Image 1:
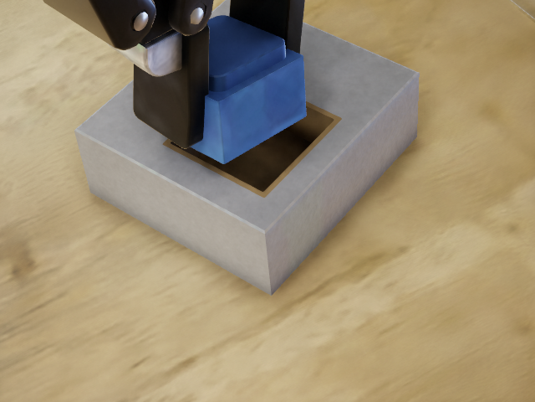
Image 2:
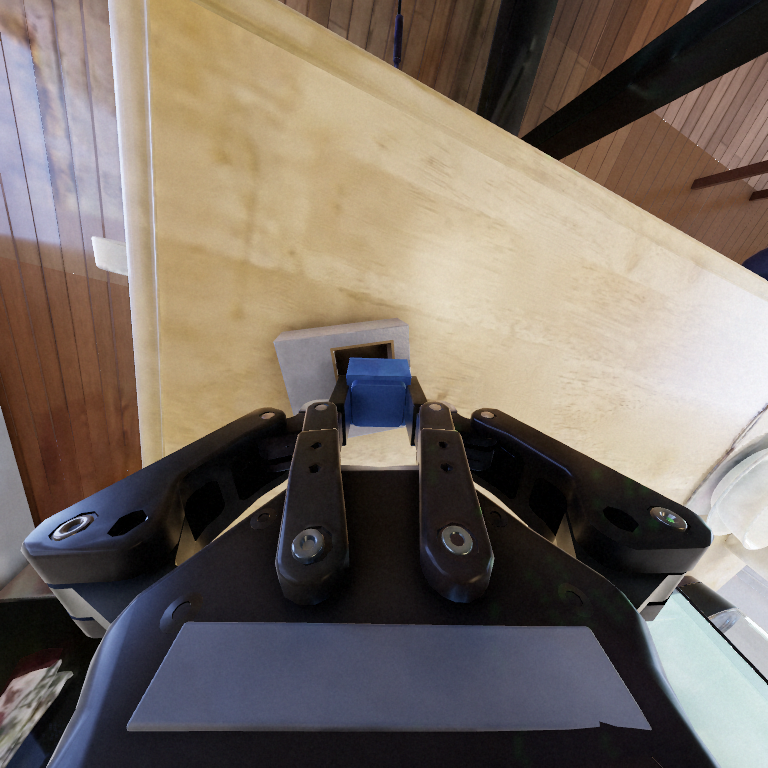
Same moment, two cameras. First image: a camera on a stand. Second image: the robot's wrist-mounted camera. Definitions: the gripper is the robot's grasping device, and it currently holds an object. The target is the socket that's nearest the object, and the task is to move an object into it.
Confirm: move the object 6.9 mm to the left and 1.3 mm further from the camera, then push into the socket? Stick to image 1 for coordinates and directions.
No. That move goes the wrong way. Swing the object's rear end 13 deg nearer to the camera, pivoting on its leading end. Twist it 7 deg anticlockwise, as seen from its rear end. Shift the object 6.9 mm to the right and 1.3 mm further from the camera. Then push it straight in.
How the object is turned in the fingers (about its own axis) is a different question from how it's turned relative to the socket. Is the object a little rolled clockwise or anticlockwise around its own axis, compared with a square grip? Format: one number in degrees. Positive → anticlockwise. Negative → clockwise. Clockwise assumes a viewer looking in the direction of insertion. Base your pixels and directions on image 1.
-2
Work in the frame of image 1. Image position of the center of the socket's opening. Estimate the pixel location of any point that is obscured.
(252, 131)
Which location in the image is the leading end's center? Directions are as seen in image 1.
(226, 120)
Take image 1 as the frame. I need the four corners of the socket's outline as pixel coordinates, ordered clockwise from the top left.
(169, 143), (242, 75), (334, 119), (263, 192)
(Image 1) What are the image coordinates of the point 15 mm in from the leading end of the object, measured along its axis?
(222, 73)
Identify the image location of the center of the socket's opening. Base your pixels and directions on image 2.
(366, 373)
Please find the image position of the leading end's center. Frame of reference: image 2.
(377, 382)
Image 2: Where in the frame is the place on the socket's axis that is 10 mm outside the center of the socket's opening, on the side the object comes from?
(368, 379)
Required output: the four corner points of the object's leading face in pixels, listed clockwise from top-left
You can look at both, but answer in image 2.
(349, 357), (407, 359), (402, 405), (351, 403)
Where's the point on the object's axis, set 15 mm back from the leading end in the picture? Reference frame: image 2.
(378, 397)
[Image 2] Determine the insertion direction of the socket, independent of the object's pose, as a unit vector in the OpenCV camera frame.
[-0.20, -0.39, 0.90]
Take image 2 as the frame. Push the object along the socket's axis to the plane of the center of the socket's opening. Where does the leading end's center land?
(376, 378)
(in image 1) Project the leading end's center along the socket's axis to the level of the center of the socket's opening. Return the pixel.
(228, 137)
